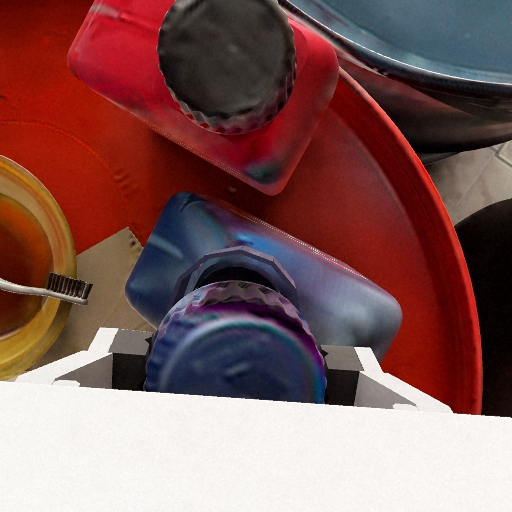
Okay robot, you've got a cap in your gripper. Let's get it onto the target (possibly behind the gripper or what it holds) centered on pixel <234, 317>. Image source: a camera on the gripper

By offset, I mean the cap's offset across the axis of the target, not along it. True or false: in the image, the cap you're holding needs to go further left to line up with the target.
True
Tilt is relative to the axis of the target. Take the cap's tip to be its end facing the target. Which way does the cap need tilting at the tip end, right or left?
Right
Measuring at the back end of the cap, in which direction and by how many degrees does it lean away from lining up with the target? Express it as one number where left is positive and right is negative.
-5°
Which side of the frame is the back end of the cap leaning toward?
Right
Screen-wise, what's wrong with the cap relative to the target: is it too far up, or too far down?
It's too far down on the screen.
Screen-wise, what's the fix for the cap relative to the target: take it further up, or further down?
Take it further up on the screen.
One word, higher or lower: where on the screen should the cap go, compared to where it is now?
higher
